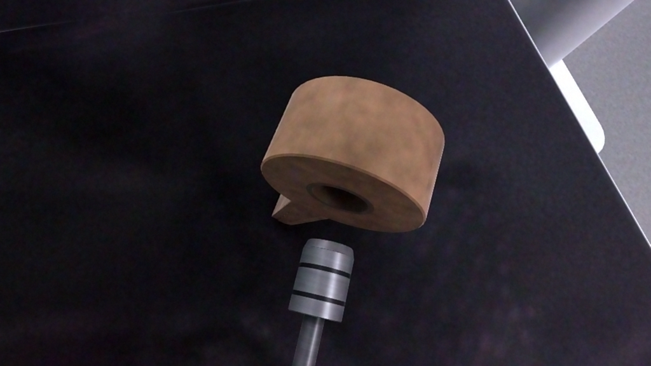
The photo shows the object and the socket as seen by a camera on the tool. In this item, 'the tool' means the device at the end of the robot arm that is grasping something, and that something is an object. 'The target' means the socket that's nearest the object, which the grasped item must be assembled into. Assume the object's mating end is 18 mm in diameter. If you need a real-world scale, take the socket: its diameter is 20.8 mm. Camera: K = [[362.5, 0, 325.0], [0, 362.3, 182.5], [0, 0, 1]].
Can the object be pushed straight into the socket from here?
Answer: Not yet. Swing the object's tail end 6° left, pivoting on its leading end. Shift the object 2.1 mm left and 5.1 mm towards the camera. Then guide it straight in.
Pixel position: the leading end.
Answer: (330, 244)
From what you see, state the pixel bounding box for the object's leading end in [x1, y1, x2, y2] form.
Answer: [307, 238, 354, 251]
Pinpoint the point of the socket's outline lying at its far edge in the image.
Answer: (337, 207)
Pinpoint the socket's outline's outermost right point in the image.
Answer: (367, 209)
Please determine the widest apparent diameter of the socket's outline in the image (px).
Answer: 59 px
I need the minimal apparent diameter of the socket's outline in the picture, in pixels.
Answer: 19 px
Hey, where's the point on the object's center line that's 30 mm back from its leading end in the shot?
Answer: (310, 335)
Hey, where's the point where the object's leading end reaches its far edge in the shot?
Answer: (329, 248)
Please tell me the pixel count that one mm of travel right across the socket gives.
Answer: 2.8
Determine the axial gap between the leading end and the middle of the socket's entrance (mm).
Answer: 15.3 mm
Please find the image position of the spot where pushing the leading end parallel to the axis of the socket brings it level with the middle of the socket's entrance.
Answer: (343, 205)
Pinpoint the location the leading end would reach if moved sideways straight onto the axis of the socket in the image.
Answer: (325, 240)
